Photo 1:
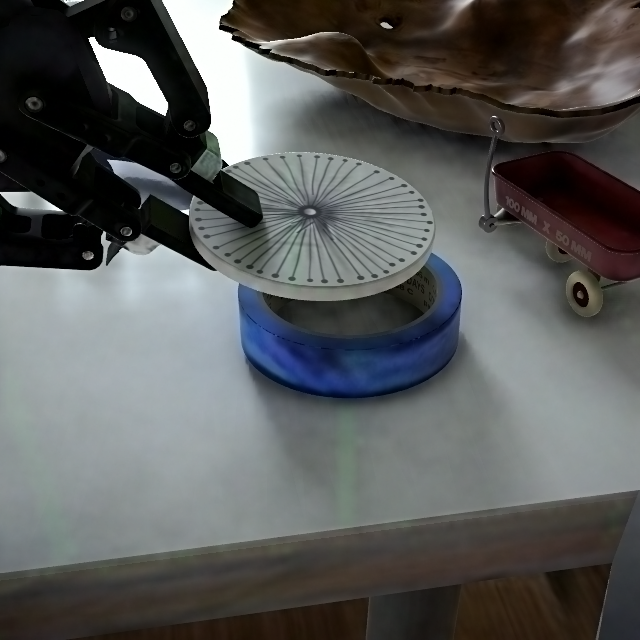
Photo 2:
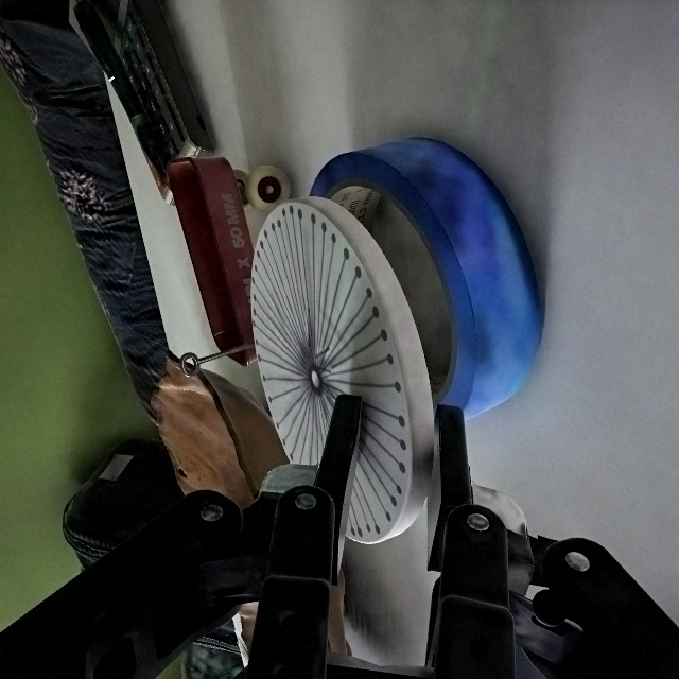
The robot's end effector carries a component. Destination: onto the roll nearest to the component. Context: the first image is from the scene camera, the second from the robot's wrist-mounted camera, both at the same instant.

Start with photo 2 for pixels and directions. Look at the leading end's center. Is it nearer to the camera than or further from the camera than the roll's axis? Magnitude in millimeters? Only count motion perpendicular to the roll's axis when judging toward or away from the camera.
Nearer, 6.5 mm
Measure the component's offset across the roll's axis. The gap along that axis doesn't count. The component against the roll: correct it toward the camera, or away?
away
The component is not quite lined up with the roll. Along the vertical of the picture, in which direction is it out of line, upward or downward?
Downward
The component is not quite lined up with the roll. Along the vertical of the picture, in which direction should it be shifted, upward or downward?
Upward
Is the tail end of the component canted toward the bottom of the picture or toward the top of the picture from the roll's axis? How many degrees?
Up, 7°
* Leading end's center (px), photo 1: (311, 228)
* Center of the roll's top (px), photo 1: (349, 286)
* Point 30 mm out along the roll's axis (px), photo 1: (350, 224)
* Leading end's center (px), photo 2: (336, 368)
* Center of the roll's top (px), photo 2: (376, 299)
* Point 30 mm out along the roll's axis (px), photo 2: (296, 328)
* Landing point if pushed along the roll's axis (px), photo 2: (402, 341)
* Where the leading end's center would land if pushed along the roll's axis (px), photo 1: (312, 279)
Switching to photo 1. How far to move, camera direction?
5.8 mm toward the camera.
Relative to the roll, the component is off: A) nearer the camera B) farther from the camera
B
